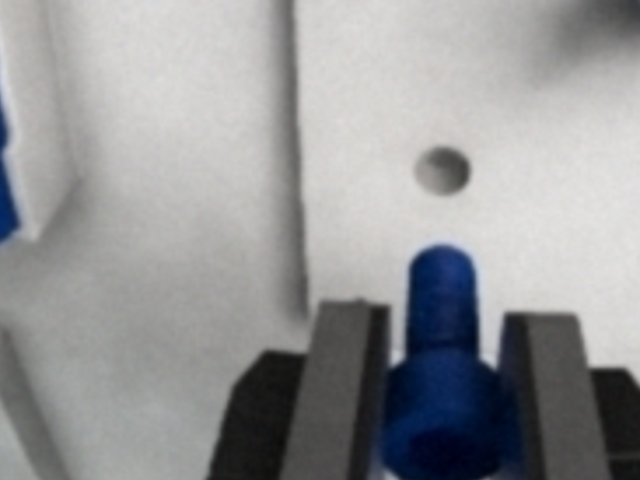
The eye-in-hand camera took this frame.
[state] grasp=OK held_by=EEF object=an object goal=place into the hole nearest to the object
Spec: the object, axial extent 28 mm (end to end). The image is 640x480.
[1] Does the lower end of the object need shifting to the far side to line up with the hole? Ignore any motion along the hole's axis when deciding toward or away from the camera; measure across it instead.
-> yes
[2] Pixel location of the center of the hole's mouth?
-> (442, 172)
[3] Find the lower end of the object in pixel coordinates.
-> (442, 271)
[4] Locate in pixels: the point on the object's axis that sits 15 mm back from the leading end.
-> (442, 358)
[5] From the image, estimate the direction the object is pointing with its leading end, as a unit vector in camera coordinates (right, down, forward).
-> [-0.03, -0.52, 0.85]
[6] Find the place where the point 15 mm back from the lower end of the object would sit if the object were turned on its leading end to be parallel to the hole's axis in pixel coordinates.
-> (441, 358)
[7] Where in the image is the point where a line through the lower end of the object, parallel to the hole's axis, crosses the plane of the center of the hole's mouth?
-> (444, 145)
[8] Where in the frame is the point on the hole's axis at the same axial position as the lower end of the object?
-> (440, 302)
